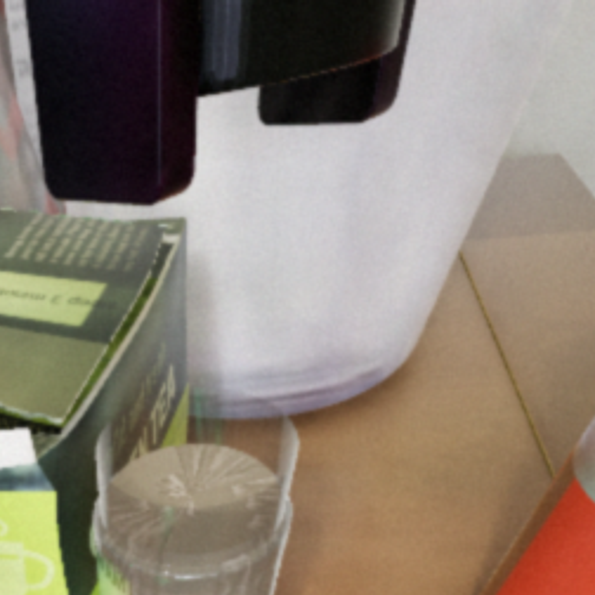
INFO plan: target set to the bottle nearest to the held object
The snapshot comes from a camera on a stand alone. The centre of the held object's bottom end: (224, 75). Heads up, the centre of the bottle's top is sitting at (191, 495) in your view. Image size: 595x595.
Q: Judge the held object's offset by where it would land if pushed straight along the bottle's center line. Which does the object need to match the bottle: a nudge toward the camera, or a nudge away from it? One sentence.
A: It needs a nudge toward the camera.
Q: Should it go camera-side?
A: Yes.
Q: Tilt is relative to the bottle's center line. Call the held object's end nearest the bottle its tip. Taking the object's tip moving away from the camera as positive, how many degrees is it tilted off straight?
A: -8°
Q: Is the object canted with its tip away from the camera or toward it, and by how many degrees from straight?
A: Tip toward the camera, 8°
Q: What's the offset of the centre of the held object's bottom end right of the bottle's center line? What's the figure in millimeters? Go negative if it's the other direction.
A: 0.5
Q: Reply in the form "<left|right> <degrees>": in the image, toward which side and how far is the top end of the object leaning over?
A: left 2
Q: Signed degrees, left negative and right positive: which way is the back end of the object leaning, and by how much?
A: -2°
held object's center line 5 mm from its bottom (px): (226, 22)
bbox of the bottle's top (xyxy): [106, 444, 279, 553]
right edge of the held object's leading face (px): (394, 45)
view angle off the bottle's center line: 54 deg
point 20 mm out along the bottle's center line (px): (197, 402)
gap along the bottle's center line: 59.5 mm
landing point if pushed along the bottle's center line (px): (196, 456)
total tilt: 8 deg
